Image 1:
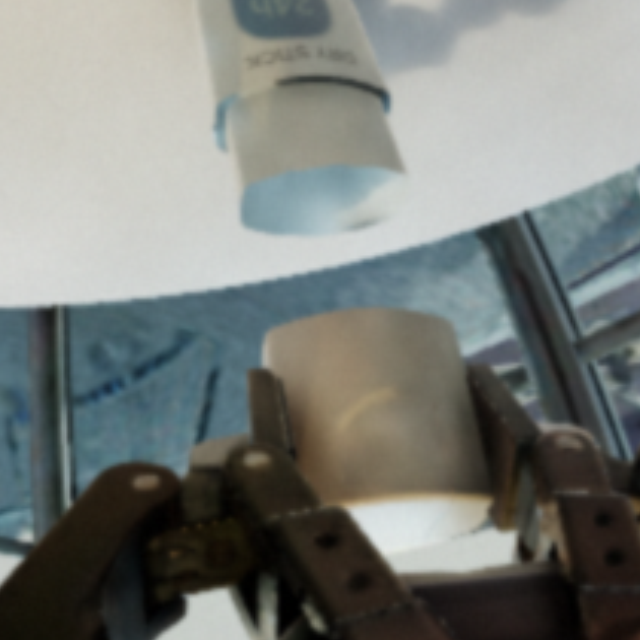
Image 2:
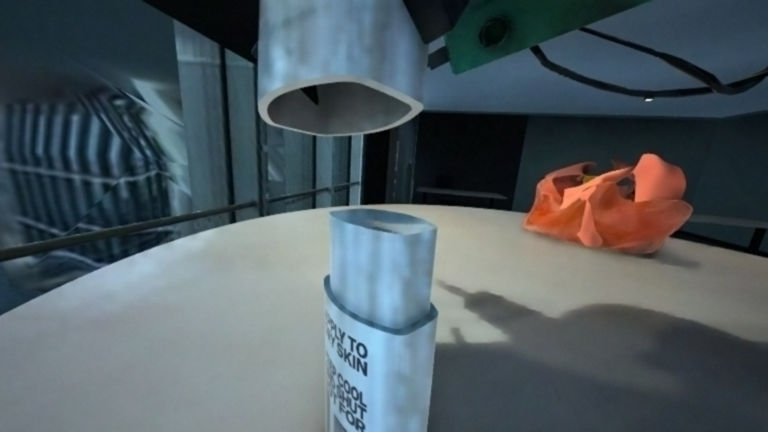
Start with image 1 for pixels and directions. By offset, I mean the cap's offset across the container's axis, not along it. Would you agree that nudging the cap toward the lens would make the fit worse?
No
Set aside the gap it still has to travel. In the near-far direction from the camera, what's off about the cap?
It's too far from the camera.
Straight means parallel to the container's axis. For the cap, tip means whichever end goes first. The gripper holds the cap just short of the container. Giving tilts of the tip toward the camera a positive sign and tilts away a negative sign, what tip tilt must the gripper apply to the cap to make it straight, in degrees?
+7°
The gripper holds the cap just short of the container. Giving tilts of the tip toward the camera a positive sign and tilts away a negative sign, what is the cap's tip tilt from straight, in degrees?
-7°
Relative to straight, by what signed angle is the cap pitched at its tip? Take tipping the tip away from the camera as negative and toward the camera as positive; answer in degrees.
-7°
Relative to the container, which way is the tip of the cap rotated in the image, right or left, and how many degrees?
Right, 3 degrees
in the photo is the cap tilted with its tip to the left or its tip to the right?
right
